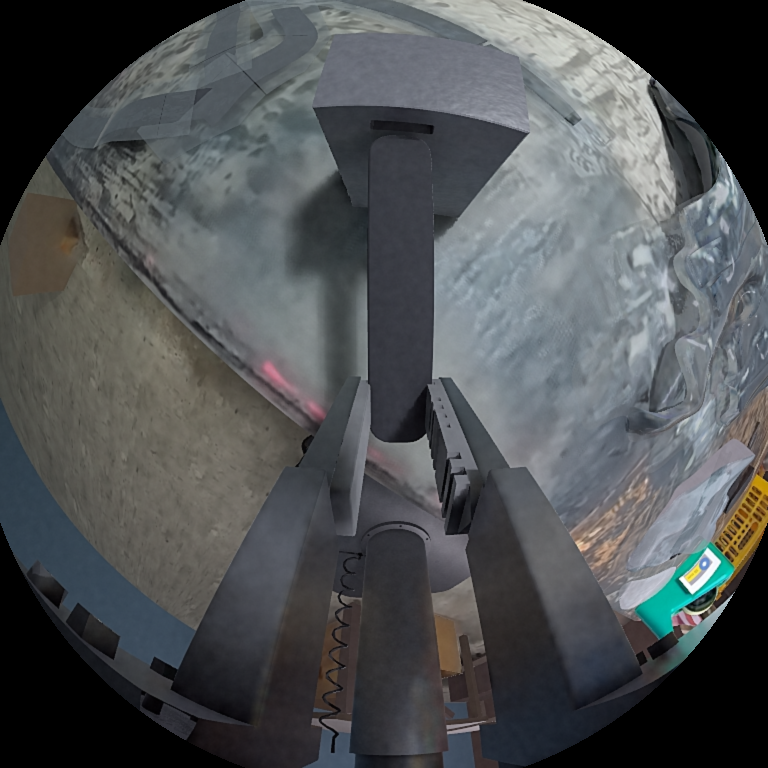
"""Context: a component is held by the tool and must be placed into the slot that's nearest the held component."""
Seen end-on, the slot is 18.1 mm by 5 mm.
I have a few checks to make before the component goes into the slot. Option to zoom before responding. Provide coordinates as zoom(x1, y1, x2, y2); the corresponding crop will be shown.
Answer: zoom(250, 20, 530, 300)
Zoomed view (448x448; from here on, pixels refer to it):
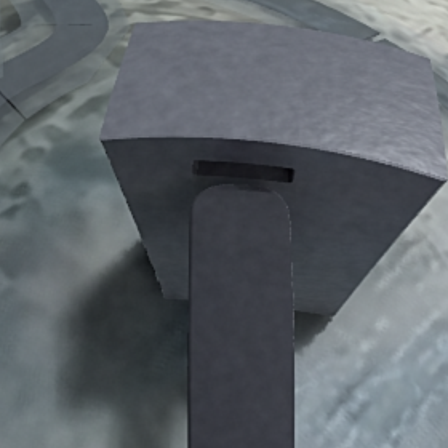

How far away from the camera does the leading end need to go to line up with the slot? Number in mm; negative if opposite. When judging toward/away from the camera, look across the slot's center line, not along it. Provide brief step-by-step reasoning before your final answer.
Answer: Leading end at (239, 189), slot at (242, 170)
Gap along the axis ≈ 3.4 mm
Pushed straight in, it lands at (240, 176)
Its miss has a component of 5.6 px farther from the camera
Scale that way ≈ 2.94 px/mm
Offset = 5.6 / 2.94 = 1.9 mm
Final answer: -1.9

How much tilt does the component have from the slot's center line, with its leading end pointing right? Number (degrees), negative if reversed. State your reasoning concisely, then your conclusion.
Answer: Leading end at (239, 189)
30 mm back along its center line: (240, 335)
If it were straight, that would be at (223, 335)
The difference has a component of 16.4 px right
At about 6.16 px/mm, that's 16.4 / 6.16 = 2.7 mm
Its tail end leans asin(2.7 / 30) = 5° that way, so its leading end points left
Final answer: -5

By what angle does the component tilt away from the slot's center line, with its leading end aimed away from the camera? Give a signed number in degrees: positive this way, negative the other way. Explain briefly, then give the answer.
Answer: Leading end at (239, 189)
30 mm back along its center line: (240, 335)
If it were straight, that would be at (223, 335)
The difference has a component of 1.1 px closer to the camera
At about 1.61 px/mm, that's 1.1 / 1.61 = 0.7 mm
Its tail end leans asin(0.7 / 30) = 1° that way, so its leading end points farther from the camera
Final answer: 1
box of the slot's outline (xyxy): [190, 160, 296, 183]
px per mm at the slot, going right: 5.7
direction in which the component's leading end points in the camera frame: [0.00, -0.97, -0.25]
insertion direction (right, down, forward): [0.09, -0.96, -0.27]
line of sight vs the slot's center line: 53°
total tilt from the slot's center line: 5°
